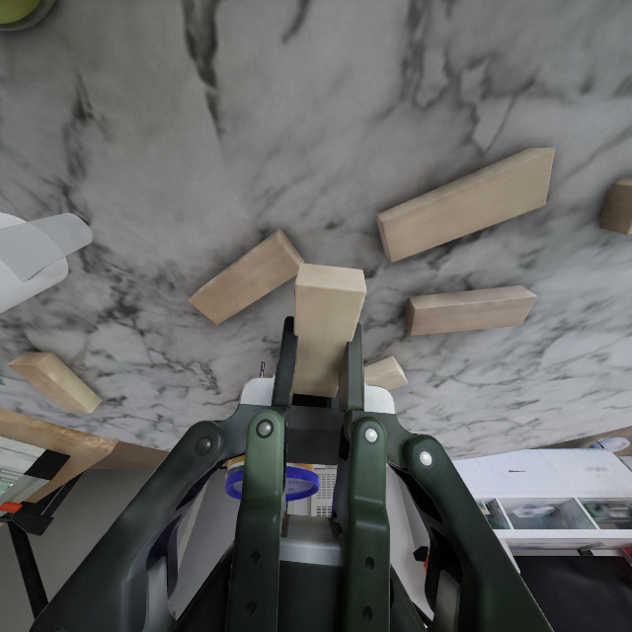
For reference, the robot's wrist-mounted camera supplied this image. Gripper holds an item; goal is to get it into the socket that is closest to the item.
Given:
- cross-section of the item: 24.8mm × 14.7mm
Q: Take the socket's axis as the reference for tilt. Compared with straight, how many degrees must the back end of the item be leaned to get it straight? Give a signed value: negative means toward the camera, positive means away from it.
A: +5.8°

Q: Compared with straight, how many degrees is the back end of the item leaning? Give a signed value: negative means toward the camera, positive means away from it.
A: -5.8°

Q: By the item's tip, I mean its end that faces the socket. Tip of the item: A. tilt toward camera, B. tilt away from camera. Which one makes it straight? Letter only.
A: A

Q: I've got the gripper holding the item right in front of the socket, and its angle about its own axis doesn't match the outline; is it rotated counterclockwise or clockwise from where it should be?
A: It's rotated 2.4° clockwise from where it should be.

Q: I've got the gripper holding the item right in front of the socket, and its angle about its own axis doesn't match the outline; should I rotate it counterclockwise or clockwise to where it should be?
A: Rotate it 2.4° counterclockwise.

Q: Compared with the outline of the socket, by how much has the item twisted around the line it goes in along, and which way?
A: Clockwise, 2.4°.

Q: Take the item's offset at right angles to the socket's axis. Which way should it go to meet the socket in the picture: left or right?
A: Left

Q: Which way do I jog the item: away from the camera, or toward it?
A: toward

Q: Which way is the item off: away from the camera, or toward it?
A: away
